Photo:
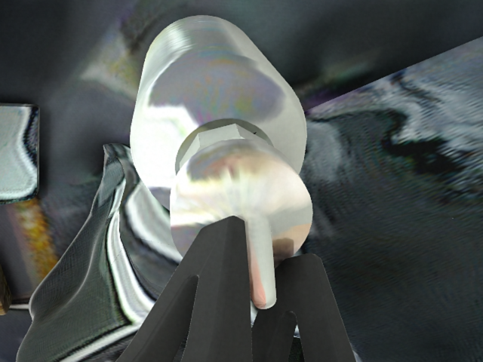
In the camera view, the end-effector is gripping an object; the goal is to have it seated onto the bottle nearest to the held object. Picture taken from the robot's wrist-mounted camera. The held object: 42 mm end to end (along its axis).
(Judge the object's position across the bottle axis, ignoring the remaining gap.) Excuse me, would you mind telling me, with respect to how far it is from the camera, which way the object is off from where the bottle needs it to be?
Too near the camera
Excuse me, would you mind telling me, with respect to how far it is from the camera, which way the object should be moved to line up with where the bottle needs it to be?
Farther from the camera
